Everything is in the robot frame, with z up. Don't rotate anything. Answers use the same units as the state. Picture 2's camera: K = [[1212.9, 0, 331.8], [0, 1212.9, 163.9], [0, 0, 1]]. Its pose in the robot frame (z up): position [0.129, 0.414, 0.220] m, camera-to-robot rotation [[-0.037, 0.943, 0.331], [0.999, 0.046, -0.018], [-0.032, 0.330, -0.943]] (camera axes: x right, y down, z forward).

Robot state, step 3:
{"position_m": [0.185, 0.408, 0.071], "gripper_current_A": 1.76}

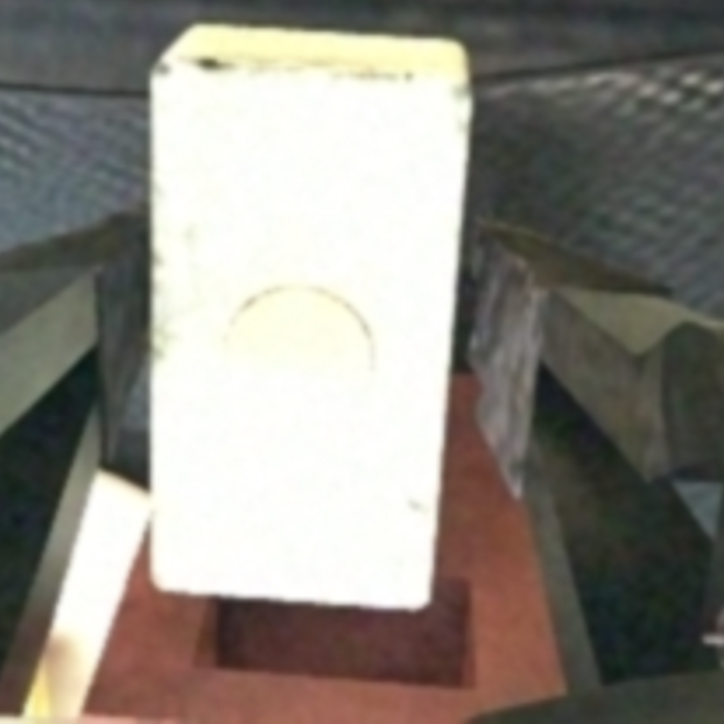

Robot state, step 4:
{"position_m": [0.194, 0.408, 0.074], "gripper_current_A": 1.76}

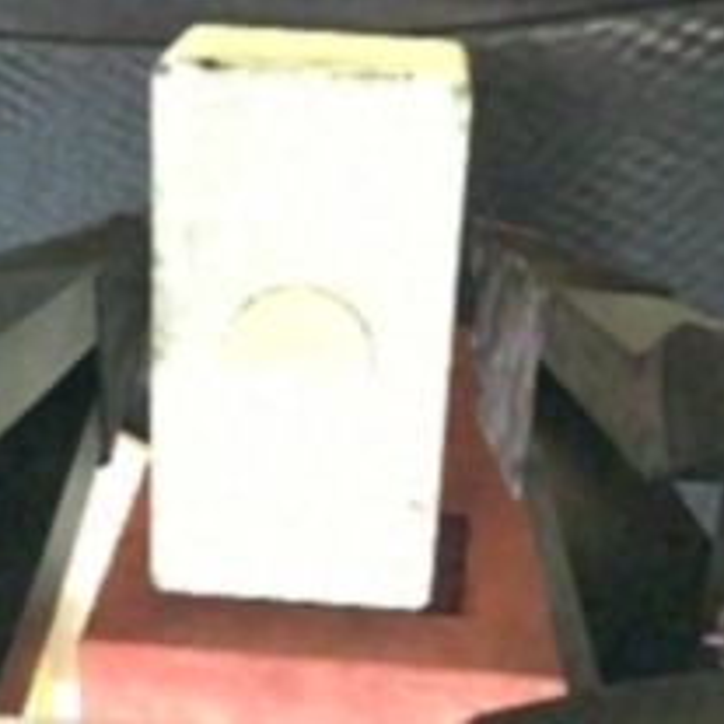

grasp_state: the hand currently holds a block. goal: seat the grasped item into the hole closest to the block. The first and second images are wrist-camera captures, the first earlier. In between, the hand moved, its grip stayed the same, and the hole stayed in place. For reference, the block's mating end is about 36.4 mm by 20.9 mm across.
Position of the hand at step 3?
[0.185, 0.408, 0.071]
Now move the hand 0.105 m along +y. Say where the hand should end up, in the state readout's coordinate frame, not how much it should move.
[0.194, 0.513, 0.074]
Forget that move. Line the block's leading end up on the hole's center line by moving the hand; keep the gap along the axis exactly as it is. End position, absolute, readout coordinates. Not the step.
[0.194, 0.414, 0.069]
